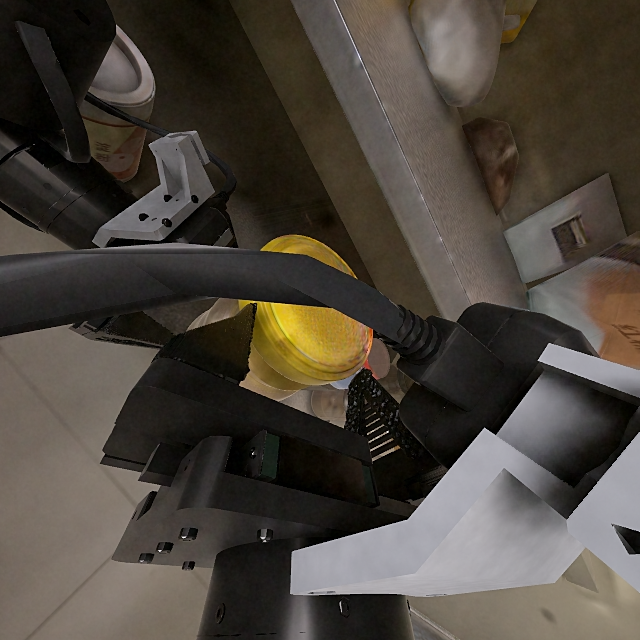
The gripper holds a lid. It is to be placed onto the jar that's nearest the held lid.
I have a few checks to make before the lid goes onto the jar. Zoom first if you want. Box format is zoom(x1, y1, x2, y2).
zoom(160, 240, 400, 480)
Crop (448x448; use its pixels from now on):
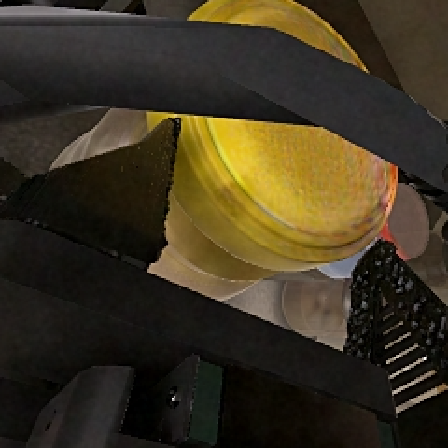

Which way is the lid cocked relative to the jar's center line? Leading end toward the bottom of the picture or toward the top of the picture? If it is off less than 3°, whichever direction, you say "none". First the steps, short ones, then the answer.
Leading end at (279, 132)
10 mm back along its center line: (293, 124)
If it were straight, that would be at (294, 126)
The difference has a component of 1.9 px toward the top of the picture
At about 2.37 px/mm, that's 1.9 / 2.37 = 0.8 mm
Its rear end leans asin(0.8 / 10) = 5° that way, so its leading end points toward the bottom of the picture
=> Down

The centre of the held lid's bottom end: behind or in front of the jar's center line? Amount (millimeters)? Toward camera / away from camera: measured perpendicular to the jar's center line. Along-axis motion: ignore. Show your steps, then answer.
Leading end at (279, 132), jar at (250, 166)
Gap along the axis ≈ 35.0 mm
Pushed straight on, it lands at (234, 151)
Its miss has a component of 8.7 px toward the viewer
Scale that way ≈ 1.6 px/mm
Offset = 8.7 / 1.6 = 5.4 mm
=> 5.4 mm in front
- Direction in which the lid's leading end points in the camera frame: [-0.63, 0.32, 0.70]
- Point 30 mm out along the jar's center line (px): (288, 152)
